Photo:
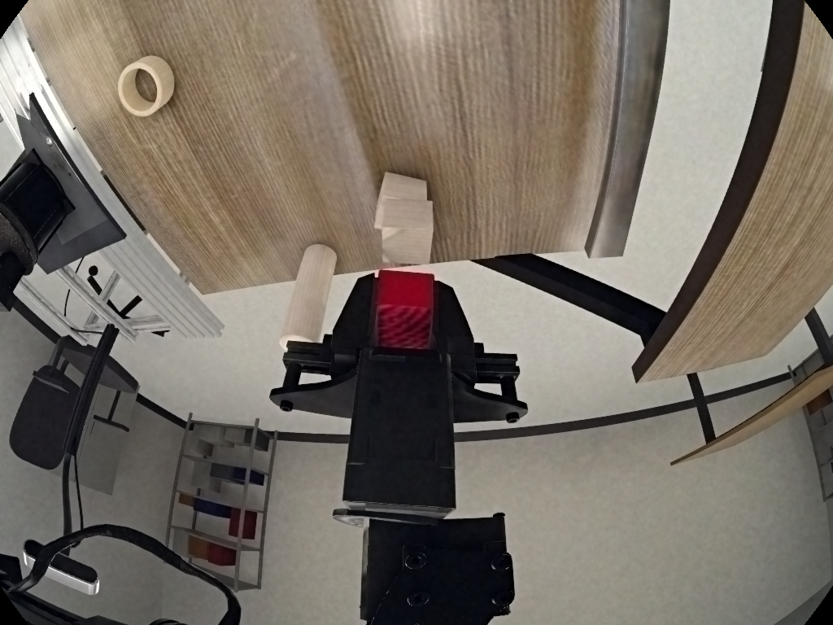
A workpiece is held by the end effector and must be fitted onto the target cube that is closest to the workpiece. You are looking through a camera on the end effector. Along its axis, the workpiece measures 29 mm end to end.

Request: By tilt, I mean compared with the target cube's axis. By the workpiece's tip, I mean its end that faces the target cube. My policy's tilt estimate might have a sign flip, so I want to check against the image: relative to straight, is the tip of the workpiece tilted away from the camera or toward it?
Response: The tip is tilted away from the camera.
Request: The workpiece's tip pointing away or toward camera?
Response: away
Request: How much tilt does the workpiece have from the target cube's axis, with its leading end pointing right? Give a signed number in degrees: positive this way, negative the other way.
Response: 0
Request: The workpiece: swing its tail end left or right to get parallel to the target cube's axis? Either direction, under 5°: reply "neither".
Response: neither
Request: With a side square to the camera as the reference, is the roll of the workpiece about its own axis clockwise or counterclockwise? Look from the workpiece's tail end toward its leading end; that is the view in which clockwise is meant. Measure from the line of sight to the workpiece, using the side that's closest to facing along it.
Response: Clockwise
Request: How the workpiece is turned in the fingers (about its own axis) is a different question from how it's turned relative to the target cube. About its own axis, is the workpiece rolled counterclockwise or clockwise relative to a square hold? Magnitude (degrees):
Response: Clockwise, 1°
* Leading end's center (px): (404, 294)
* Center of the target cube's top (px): (406, 247)
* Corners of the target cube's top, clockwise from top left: (381, 227), (433, 230), (429, 265), (382, 263)
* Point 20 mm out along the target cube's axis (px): (405, 271)
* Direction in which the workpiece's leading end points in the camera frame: [-0.01, -0.60, 0.80]
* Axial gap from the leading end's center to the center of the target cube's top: 36.8 mm
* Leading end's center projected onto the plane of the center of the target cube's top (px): (406, 247)
